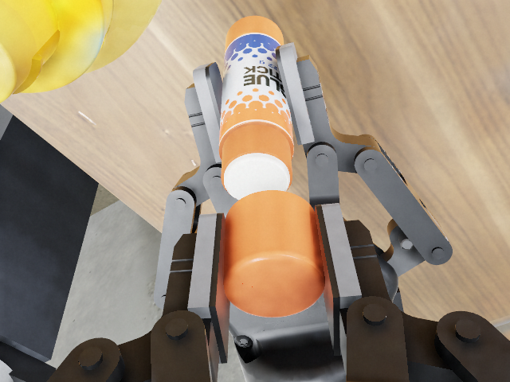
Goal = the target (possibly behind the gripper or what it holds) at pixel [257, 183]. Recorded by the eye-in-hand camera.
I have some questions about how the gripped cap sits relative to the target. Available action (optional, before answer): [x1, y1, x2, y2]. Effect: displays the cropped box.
[100, 50, 410, 360]
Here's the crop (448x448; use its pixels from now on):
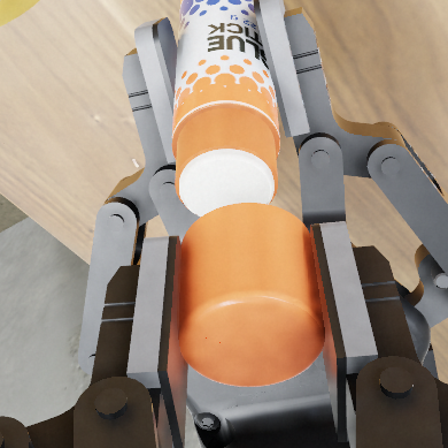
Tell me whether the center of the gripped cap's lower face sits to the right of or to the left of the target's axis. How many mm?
3.8 mm right
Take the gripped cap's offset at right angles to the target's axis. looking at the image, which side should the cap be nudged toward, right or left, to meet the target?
left
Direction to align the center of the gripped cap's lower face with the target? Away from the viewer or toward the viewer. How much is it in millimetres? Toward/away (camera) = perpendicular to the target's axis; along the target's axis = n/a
7.9 mm away
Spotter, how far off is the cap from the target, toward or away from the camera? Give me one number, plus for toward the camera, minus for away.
+7.9 mm
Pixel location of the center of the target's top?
(227,192)
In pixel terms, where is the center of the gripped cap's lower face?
(246,251)
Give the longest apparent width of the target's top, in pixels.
95
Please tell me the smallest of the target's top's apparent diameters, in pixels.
68
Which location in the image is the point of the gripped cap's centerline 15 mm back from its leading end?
(249,306)
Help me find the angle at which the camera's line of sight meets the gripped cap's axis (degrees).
45
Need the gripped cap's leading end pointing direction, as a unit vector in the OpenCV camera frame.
[-0.02, -0.66, 0.75]
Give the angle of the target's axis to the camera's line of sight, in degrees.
44
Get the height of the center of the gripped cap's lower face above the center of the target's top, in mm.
26.1
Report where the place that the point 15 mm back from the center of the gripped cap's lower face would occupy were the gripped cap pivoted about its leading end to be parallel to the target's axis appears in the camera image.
(249,309)
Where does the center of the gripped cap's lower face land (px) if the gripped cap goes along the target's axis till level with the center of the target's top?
(242,167)
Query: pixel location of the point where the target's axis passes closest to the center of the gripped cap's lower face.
(229,276)
